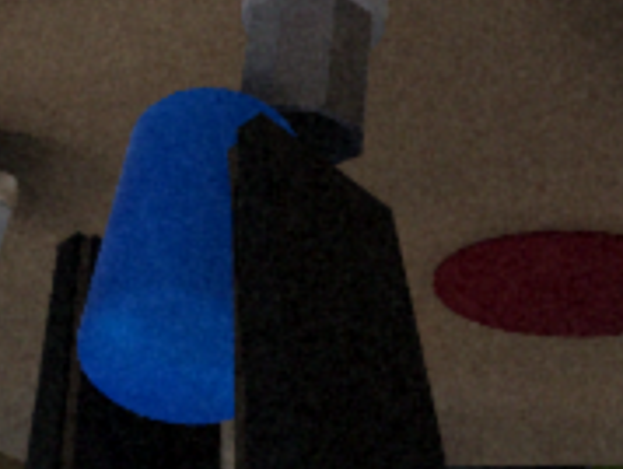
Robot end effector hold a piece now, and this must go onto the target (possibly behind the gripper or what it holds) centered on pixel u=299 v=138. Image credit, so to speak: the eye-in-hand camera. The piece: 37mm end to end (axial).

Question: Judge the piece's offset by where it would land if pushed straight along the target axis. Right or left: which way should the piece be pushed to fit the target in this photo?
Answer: It should be pushed to the right.
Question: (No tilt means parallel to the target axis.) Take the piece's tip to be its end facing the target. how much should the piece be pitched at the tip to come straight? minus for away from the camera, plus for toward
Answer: +21°
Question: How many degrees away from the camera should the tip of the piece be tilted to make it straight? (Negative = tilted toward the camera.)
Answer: -21°
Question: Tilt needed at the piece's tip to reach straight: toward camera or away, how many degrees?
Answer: Toward, 21°
